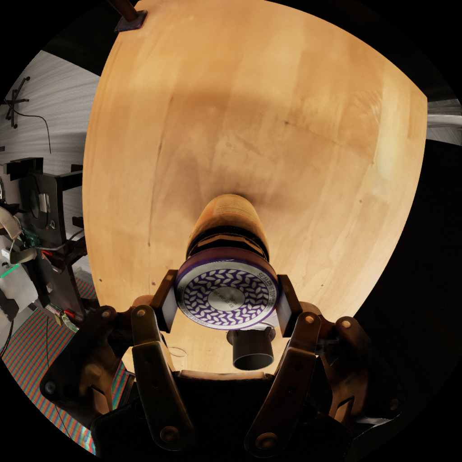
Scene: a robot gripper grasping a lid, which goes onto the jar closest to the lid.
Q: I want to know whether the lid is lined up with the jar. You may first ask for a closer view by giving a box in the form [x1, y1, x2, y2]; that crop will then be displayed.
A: [150, 230, 300, 380]
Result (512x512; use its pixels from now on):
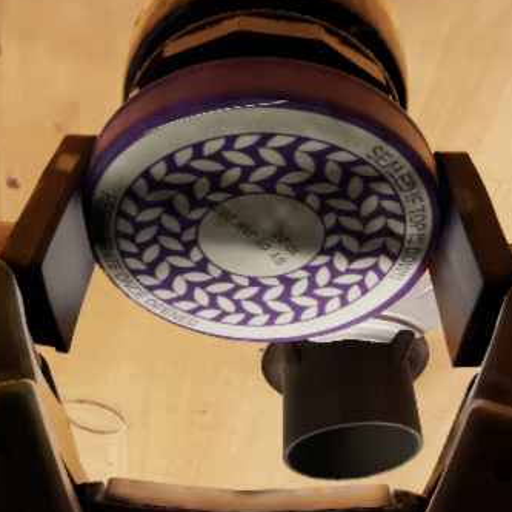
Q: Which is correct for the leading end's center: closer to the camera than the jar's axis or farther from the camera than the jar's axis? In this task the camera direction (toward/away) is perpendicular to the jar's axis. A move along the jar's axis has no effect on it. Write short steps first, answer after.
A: Leading end at (262, 206), jar at (261, 162)
Gap along the axis ≈ 13.2 mm
Pushed straight on, it lands at (264, 165)
Its miss has a component of 3.2 px farther from the camera
Scale that way ≈ 3.83 px/mm
Offset = 3.2 / 3.83 = 0.8 mm
Answer: Farther
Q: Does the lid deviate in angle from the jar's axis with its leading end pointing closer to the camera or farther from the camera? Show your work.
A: If it were straight, the lid would be seen about 41° from end-on
It's seen about 44° from end-on
Its rear end leans 44 - 41 = 3° farther from the camera, so its leading end points closer to the camera
Answer: Closer
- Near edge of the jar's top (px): (269, 30)
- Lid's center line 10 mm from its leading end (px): (260, 244)
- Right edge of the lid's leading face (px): (433, 209)
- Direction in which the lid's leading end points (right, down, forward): [0.01, -0.43, 0.90]
